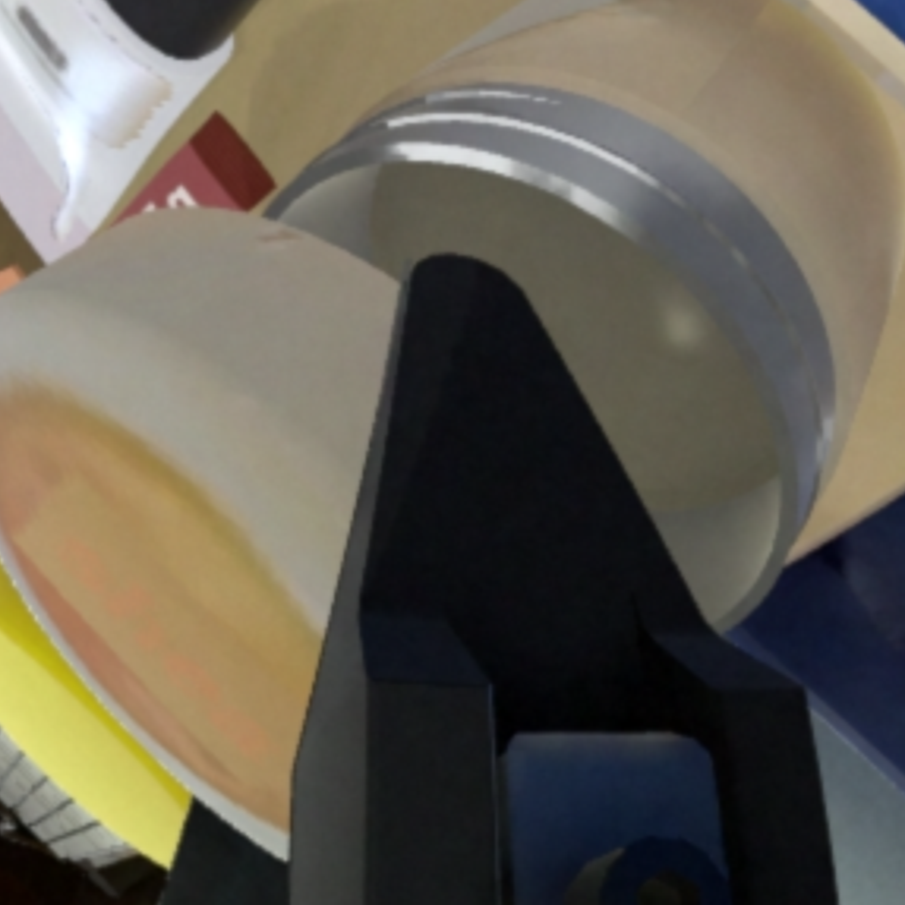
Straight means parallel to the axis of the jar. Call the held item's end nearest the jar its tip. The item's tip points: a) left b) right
b
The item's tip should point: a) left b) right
a
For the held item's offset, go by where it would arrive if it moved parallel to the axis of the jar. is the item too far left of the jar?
yes
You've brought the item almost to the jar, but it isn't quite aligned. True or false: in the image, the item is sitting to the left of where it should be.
True
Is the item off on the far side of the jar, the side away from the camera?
Yes
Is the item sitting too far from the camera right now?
Yes
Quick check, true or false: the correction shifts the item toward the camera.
True
